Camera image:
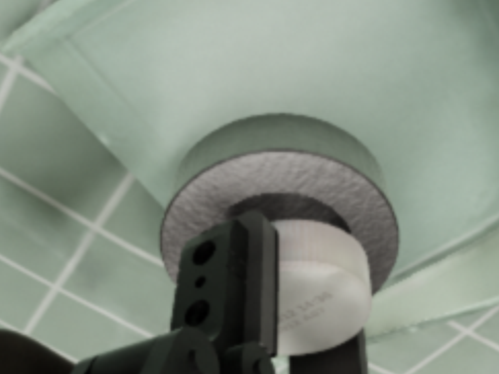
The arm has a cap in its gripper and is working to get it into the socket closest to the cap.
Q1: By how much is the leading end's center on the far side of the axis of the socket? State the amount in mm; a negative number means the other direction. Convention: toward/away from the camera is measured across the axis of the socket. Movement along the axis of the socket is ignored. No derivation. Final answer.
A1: -0.3
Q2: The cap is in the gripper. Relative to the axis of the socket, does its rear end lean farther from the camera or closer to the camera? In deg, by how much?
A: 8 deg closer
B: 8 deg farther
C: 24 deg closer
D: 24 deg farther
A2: B
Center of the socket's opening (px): (279, 253)
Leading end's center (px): (292, 269)
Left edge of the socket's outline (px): (204, 254)
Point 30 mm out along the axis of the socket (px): (279, 333)
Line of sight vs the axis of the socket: 42 deg
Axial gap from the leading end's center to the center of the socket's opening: 7.2 mm
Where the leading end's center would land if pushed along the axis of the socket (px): (291, 252)
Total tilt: 8 deg
